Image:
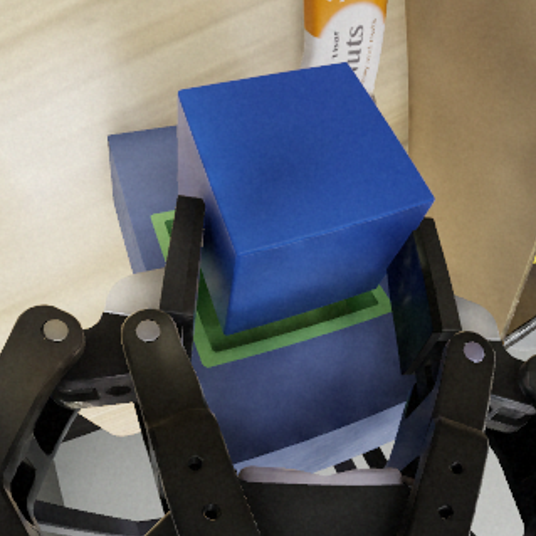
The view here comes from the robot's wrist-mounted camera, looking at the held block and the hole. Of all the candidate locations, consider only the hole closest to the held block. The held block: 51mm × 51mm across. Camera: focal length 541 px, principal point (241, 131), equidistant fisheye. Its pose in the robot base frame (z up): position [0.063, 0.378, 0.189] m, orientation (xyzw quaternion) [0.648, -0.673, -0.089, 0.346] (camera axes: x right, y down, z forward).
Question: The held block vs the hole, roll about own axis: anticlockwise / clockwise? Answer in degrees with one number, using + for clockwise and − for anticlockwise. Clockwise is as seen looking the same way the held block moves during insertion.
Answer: 0
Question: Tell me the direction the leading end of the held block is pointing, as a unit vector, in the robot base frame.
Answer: [-0.97, -0.07, -0.21]
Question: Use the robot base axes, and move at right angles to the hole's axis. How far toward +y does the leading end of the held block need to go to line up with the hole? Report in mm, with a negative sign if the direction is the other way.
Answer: 1
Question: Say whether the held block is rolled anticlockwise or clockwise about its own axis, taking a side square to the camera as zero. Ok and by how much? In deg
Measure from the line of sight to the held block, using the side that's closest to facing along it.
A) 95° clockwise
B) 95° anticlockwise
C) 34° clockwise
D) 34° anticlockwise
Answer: D
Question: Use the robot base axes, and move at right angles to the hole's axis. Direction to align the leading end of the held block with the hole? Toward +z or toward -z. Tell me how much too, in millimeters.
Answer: -z, 1 mm
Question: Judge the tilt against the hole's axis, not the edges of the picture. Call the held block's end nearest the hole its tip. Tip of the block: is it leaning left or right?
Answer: Left.
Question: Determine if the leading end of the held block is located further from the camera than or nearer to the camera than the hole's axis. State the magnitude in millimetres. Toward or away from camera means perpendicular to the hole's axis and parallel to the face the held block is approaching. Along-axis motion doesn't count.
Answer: 0 mm
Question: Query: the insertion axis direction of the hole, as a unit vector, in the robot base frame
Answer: [-1.00, 0.00, 0.00]
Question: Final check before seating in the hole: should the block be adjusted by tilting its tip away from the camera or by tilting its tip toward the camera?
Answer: It should be adjusted by tilting its tip 13° toward the camera.
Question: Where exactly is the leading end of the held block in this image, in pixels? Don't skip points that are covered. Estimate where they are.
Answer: (275, 243)
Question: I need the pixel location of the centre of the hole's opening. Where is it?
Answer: (267, 262)
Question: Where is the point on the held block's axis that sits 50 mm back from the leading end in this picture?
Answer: (302, 144)
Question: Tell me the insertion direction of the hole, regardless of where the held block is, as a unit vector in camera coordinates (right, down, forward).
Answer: [-0.08, 0.81, 0.58]
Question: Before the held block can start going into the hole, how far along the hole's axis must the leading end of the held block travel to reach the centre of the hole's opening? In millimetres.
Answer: 10 mm
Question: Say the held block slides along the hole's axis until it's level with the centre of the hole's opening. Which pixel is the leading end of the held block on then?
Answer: (271, 263)
